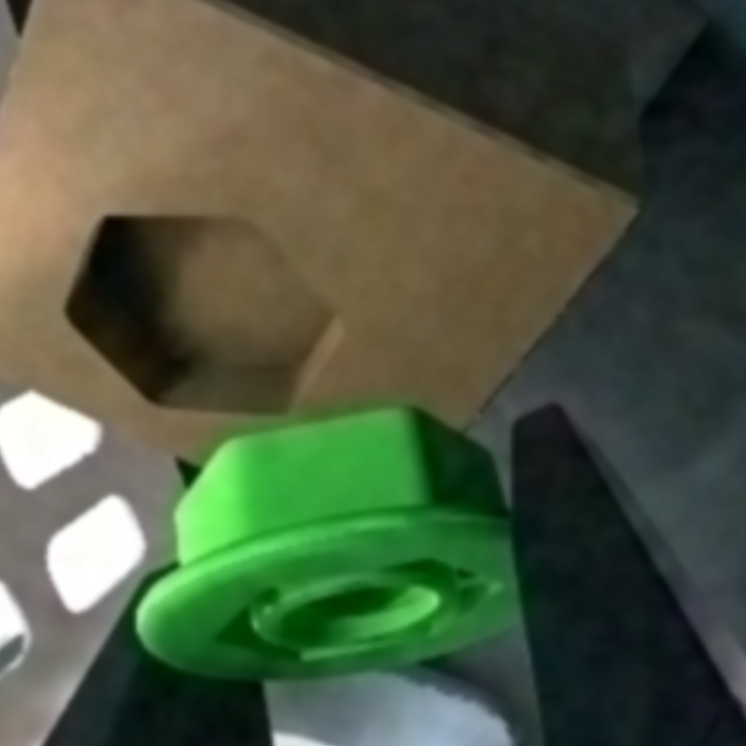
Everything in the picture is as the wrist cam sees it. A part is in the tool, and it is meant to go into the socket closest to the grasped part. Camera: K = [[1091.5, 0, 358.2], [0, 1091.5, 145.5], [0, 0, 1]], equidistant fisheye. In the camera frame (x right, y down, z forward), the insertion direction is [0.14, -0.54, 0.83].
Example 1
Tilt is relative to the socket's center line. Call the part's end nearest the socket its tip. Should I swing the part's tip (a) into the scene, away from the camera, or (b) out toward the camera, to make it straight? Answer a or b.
a
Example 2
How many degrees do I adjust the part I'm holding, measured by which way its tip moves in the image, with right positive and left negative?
21°
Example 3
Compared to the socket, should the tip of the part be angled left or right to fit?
Right.
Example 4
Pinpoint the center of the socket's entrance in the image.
(198, 321)
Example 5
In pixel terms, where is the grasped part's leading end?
(333, 483)
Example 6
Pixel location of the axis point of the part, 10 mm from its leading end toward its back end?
(354, 593)
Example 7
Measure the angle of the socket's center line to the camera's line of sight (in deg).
45
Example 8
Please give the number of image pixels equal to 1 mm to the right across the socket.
10.3
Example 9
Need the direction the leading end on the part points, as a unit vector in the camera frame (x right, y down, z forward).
[-0.17, -0.72, 0.67]
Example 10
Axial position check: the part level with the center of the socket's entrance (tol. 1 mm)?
No
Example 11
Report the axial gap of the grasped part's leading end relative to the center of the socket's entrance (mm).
17.2
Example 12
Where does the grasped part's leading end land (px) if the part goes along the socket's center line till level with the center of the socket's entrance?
(362, 345)
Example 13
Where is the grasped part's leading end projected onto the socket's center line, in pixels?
(149, 453)
